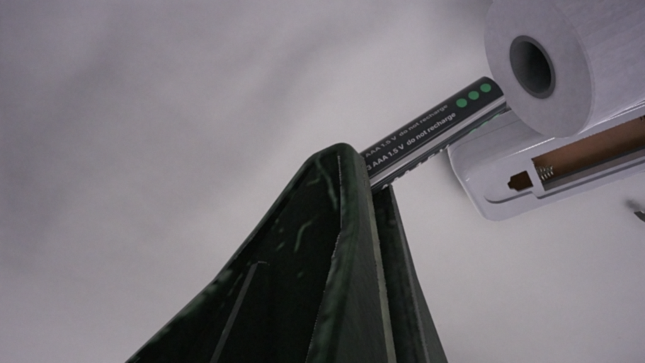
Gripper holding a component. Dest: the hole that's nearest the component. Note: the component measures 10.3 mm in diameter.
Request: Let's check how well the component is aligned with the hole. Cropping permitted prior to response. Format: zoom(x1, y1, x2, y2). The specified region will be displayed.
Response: zoom(340, 0, 630, 290)
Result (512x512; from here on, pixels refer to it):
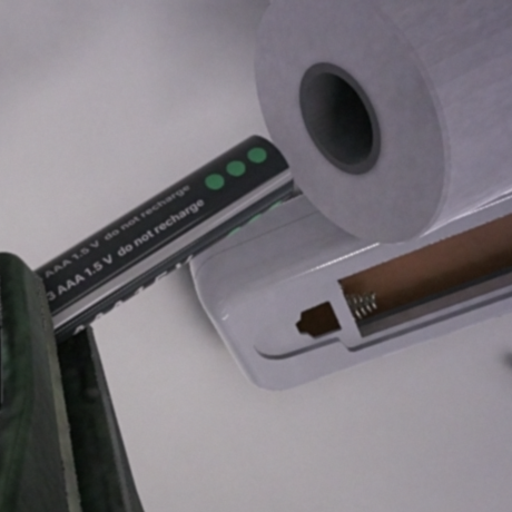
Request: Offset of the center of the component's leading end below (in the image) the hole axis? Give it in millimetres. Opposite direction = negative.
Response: 2
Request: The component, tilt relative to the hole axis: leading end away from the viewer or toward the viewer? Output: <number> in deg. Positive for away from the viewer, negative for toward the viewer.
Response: 1
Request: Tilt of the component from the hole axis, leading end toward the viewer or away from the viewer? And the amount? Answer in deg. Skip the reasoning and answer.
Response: away, 1°
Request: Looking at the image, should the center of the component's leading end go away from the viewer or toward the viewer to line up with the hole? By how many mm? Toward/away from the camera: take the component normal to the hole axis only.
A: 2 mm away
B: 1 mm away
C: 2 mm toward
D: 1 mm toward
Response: A
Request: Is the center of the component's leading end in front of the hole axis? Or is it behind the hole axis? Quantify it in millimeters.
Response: in front, 2 mm
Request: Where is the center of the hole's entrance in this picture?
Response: [337, 119]
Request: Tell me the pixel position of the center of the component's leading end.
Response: [270, 165]
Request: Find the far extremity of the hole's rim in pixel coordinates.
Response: [313, 132]
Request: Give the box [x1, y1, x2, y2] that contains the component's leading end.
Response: [246, 132, 296, 197]
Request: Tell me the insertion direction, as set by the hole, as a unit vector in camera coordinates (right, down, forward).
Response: [0.89, -0.45, 0.09]
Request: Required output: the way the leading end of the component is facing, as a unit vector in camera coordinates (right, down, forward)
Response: [0.84, -0.53, 0.11]
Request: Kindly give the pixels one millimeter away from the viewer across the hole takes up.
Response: 4.0
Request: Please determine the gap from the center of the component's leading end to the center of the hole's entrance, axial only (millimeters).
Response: 13 mm
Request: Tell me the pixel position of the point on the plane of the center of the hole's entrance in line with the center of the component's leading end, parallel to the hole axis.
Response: [350, 125]
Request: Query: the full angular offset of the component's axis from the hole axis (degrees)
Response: 5°
